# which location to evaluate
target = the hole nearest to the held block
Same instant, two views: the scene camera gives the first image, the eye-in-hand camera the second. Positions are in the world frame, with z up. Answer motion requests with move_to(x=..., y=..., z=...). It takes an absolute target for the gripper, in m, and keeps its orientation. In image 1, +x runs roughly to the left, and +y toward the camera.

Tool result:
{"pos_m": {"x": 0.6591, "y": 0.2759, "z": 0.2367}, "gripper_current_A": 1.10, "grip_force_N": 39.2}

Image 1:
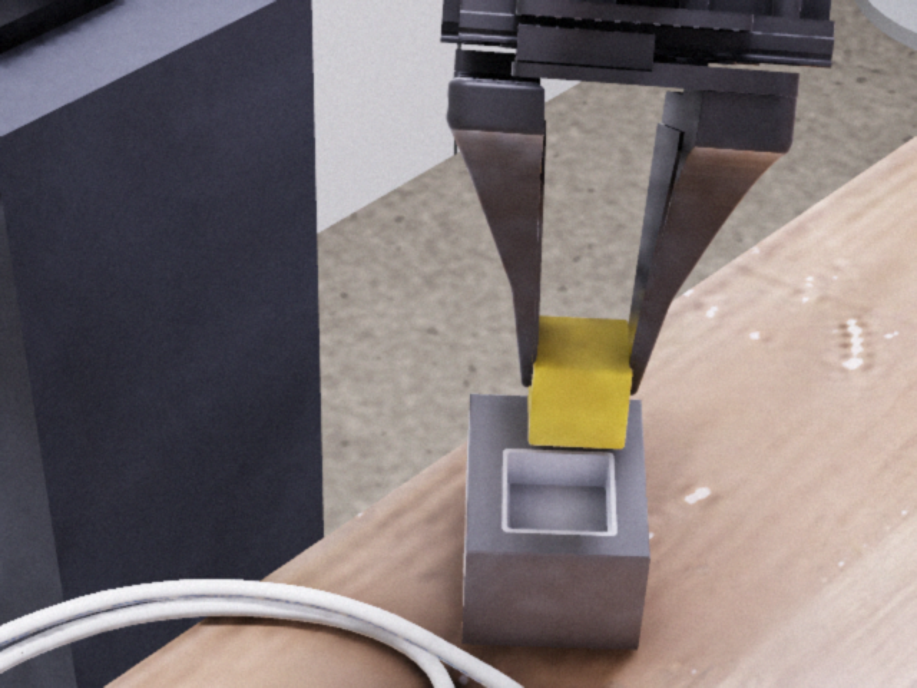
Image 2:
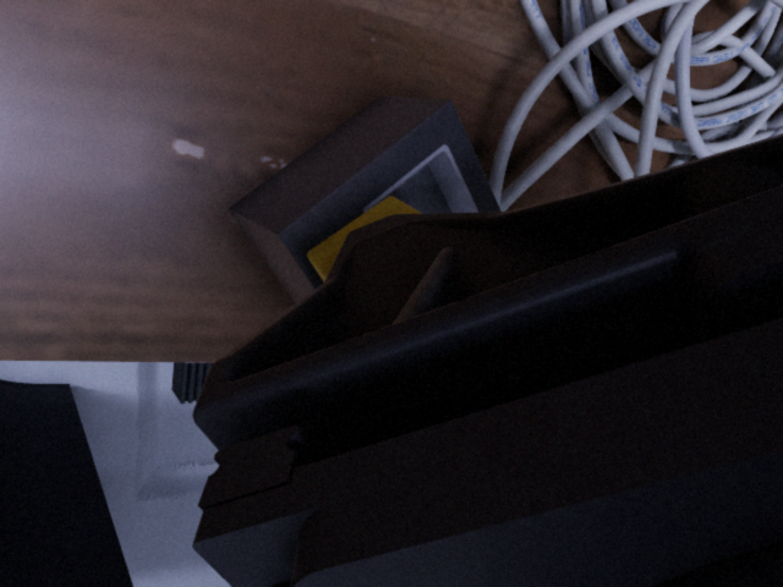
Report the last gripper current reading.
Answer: 1.10 A
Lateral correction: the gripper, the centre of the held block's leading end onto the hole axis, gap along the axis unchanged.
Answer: move_to(x=0.6633, y=0.2968, z=0.2367)
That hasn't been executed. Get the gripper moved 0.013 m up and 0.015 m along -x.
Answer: move_to(x=0.6441, y=0.2759, z=0.2497)
